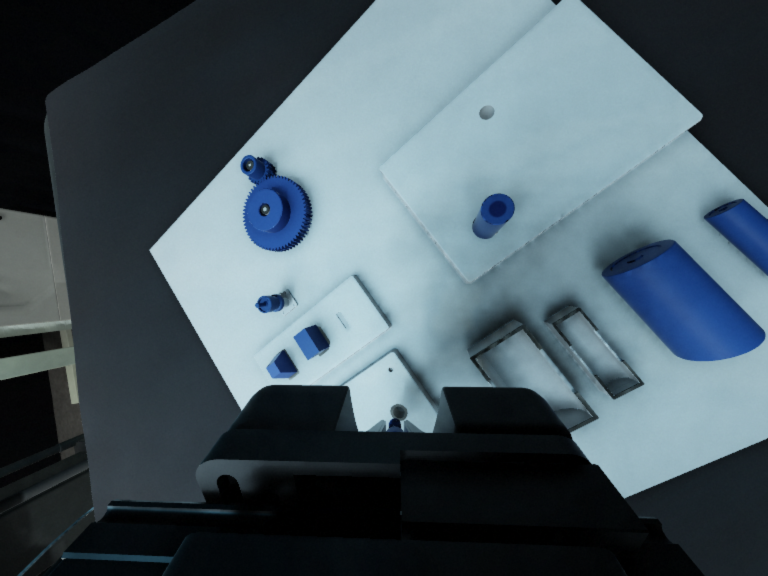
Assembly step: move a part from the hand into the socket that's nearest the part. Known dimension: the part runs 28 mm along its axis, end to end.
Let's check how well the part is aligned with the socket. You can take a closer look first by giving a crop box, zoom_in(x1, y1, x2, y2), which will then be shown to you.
zoom_in(350, 380, 450, 480)
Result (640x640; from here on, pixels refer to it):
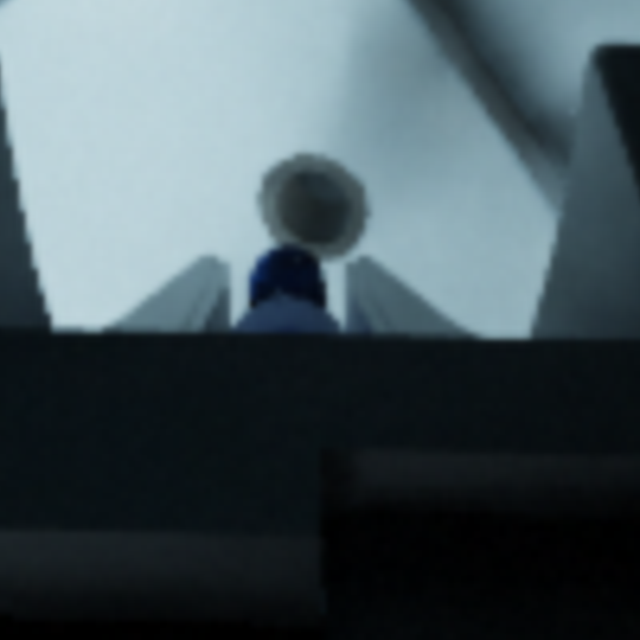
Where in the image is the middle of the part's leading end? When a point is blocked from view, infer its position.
[287, 284]
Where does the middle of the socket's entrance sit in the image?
[313, 207]
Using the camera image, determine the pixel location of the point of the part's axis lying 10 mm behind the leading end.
[286, 322]
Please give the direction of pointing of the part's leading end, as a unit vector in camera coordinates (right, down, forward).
[0.05, 0.17, 0.98]
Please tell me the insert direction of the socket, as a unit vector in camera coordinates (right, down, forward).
[0.25, -0.02, 0.97]
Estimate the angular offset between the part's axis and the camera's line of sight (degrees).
20
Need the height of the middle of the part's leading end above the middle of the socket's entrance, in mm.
15.1
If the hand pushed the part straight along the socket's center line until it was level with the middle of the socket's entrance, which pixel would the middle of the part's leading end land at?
[313, 210]
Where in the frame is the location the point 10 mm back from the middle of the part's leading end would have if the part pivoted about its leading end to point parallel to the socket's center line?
[266, 341]
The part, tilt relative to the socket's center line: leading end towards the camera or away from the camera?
Away
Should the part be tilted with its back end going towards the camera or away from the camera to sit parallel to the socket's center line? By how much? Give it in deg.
14° away
